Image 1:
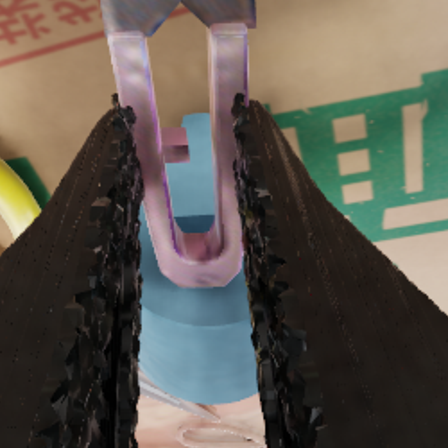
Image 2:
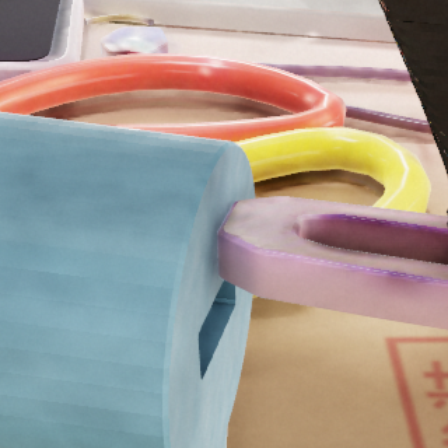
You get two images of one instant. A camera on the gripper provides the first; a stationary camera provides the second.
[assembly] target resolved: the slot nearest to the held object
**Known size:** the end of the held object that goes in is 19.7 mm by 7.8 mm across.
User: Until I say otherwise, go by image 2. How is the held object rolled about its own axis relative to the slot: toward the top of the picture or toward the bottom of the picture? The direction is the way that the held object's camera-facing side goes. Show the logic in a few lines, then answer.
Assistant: Across its leading end, its midline runs from (224, 263) to (225, 212)
Matched to the slot, that would run from (224, 262) to (225, 213)
So it's rolled about 2° toward the top of the picture
Answer: Up
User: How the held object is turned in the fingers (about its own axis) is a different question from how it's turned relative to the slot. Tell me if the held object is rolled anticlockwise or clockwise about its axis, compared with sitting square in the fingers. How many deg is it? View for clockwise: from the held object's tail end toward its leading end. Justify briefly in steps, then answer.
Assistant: Across its leading end, its midline runs from (224, 263) to (225, 212)
Square in the fingers, that would run from (224, 262) to (225, 213)
So it's rolled about 2° clockwise
Answer: Clockwise, 2°
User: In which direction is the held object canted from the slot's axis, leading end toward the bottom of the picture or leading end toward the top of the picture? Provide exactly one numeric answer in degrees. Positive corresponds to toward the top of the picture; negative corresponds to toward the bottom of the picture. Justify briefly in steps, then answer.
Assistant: Leading end at (224, 238)
20 mm back along its center line: (371, 259)
If it were straight, that would be at (371, 257)
The difference has a component of 1.4 px toward the bottom of the picture
At about 7.46 px/mm, that's 1.4 / 7.46 = 0.2 mm
Its tail end leans asin(0.2 / 20) = 1° that way, so its leading end points toward the top of the picture
Answer: 1
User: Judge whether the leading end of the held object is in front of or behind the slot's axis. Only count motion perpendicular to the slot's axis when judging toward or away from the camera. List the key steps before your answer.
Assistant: Image 2: leading end at (224, 238), slot at (218, 317)
Image 1: leading end at (200, 273), slot at (208, 229)
Let g be the gap along the axis, d the offset away from image 2's camera, and s the offset downward in image 2
s ≈ -10.9 mm
In image 2 it looks -0.6 mm out along the axis: 0.98 g + 0.21 d + 0.01 s = -0.6
In image 1 it looks -2.3 mm across the axis (right is positive): -0.84 d + 0.54 s = -2.3
Solving: g = 0.4 mm, d = -4.3 mm
Answer: In front
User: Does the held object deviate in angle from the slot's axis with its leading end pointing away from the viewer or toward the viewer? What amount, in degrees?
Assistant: Toward, 1°
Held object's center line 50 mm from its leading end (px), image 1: (185, 113)
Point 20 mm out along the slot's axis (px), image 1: (205, 175)
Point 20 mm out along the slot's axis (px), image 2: (361, 337)
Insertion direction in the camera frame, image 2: [-0.99, -0.13, 0.04]
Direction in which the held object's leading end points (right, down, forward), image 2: [-0.99, -0.14, 0.02]
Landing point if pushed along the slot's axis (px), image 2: (222, 237)
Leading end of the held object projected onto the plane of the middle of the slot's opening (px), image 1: (200, 274)
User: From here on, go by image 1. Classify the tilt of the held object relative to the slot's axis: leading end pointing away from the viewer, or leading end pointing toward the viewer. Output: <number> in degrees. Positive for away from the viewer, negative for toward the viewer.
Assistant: -1
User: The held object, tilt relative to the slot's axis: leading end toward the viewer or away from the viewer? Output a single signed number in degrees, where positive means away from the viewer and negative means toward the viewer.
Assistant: -1
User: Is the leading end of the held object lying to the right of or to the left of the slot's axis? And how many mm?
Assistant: Left, 2.4 mm
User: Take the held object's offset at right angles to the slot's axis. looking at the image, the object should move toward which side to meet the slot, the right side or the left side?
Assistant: the right side
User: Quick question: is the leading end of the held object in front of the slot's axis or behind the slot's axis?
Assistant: In front
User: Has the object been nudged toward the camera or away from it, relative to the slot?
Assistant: Toward it
